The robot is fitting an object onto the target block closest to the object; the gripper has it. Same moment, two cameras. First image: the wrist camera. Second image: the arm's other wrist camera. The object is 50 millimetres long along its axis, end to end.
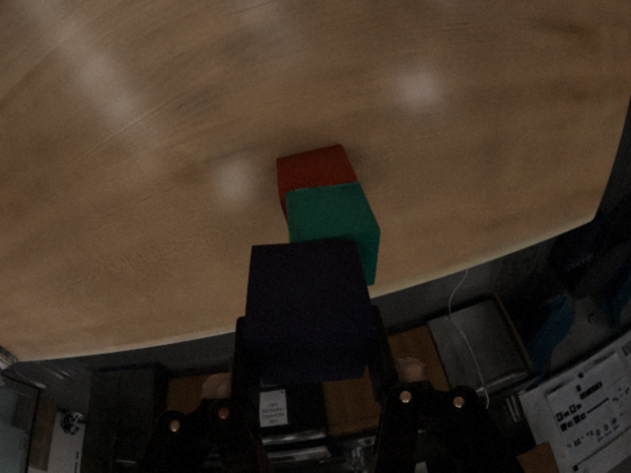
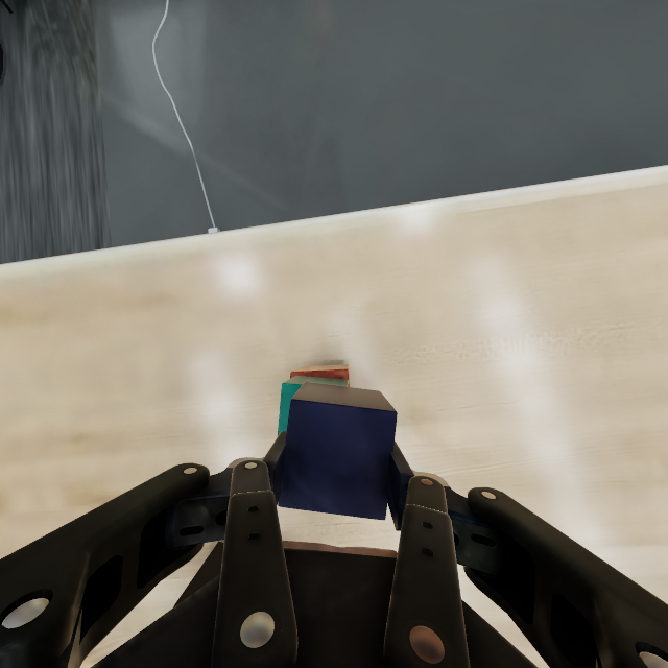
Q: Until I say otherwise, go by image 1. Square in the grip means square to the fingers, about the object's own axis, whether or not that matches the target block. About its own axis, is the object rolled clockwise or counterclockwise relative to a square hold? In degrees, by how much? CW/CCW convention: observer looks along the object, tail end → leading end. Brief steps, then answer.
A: Across its leading end, its midline runs from (259, 278) to (352, 272)
Square in the fingers, that would run from (259, 279) to (352, 271)
So it's rolled about 2° clockwise
Answer: 2 degrees clockwise

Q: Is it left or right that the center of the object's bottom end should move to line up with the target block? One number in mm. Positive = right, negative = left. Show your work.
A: Leading end at (305, 275), target block at (336, 266)
Gap along the axis ≈ 4.0 mm
Pushed straight on, it lands at (305, 270)
Its miss has a component of 31.7 px left
Scale that way ≈ 1.87 px/mm
Offset = 31.7 / 1.87 = 17.0 mm
Answer: 17.0

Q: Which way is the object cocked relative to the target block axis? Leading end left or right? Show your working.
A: Leading end at (305, 275)
50 mm back along its center line: (311, 363)
If it were straight, that would be at (318, 362)
The difference has a component of 6.7 px left
At about 2.33 px/mm, that's 6.7 / 2.33 = 2.9 mm
Its tail end leans asin(2.9 / 50) = 3° that way, so its leading end points right
Answer: Right
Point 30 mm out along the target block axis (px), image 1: (347, 312)
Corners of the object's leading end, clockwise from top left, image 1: (251, 244), (355, 238), (349, 300), (265, 305)
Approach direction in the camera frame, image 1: [-0.13, -0.67, 0.73]
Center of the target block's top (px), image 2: (312, 419)
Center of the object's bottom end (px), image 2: (337, 424)
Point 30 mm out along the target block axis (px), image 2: (304, 434)
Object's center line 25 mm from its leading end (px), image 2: (337, 438)
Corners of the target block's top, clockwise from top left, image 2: (281, 382), (349, 388), (344, 456), (275, 449)
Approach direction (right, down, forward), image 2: [0.07, 0.04, 1.00]
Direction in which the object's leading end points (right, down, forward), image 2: [0.01, 0.03, 1.00]
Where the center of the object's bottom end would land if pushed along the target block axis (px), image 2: (338, 422)
